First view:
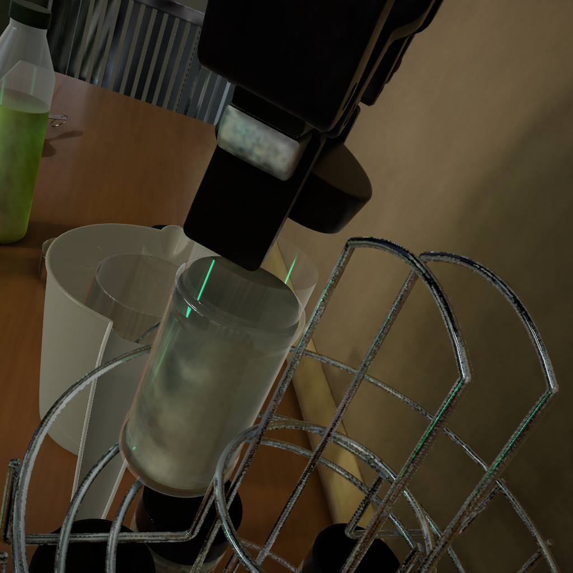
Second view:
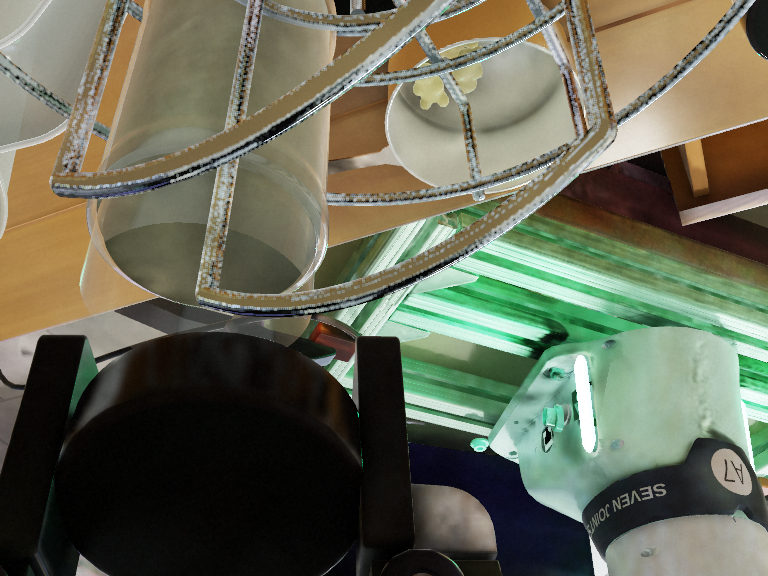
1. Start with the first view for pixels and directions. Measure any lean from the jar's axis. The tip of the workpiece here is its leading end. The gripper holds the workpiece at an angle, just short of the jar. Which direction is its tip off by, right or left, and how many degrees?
Left, 17 degrees

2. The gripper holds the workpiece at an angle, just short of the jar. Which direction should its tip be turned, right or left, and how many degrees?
Right, 17 degrees

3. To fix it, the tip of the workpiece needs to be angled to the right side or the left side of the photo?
It needs to be angled to the right side.

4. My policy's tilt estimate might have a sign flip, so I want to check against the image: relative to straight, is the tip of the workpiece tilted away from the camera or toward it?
The tip is tilted away from the camera.

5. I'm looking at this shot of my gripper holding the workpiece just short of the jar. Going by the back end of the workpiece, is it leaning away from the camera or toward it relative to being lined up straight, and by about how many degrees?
Toward the camera, 4°

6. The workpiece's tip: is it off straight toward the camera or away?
Away, by 4°.

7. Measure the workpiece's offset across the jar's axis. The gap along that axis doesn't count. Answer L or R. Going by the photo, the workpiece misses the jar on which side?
L

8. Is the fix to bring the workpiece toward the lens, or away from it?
Away from the lens, 7 mm.

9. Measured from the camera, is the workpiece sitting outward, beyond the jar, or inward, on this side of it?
Inward
